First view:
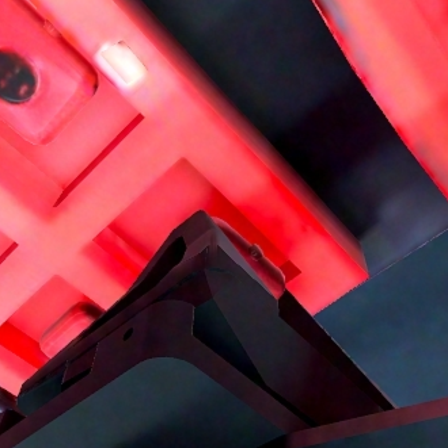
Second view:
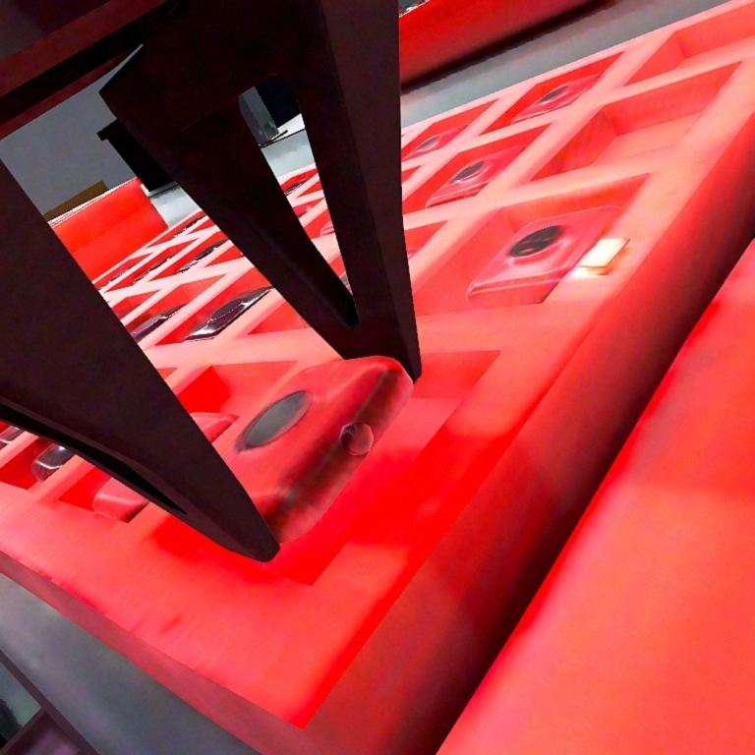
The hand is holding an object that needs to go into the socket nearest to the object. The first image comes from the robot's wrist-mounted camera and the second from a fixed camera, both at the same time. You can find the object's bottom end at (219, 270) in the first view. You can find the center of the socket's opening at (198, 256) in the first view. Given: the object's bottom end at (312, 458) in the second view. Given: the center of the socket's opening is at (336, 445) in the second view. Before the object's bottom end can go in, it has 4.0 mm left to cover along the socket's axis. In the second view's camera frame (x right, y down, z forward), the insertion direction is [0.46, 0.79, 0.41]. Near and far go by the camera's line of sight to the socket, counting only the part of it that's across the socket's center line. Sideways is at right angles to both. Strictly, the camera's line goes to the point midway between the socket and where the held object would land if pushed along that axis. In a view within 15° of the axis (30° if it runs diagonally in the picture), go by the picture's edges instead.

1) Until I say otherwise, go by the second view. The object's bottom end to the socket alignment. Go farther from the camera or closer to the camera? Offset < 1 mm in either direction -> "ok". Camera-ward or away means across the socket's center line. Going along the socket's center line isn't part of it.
Farther
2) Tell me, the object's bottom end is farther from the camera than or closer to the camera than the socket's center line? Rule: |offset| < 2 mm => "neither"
Closer
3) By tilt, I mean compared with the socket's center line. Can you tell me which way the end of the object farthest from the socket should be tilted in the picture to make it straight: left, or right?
Right
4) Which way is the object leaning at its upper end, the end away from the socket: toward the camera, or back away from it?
Back away from it
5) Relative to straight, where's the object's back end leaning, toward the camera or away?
It's leaning away from the camera.
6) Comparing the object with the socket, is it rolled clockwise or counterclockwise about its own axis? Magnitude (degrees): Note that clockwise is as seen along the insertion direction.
1 degree counterclockwise
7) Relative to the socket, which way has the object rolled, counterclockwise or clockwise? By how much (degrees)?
1 degree counterclockwise
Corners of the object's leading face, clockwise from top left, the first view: (145, 262), (211, 207), (292, 278), (225, 322)
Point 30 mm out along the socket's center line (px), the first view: (190, 306)
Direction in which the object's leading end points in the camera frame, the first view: [0.05, -0.65, 0.76]
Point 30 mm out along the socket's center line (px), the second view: (257, 324)
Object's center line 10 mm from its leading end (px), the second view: (281, 420)
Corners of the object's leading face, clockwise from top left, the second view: (322, 390), (429, 379), (298, 553), (199, 533)
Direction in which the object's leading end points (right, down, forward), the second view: [0.54, 0.74, 0.39]
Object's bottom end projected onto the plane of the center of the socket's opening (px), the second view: (322, 473)
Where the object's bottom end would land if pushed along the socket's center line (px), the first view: (219, 264)
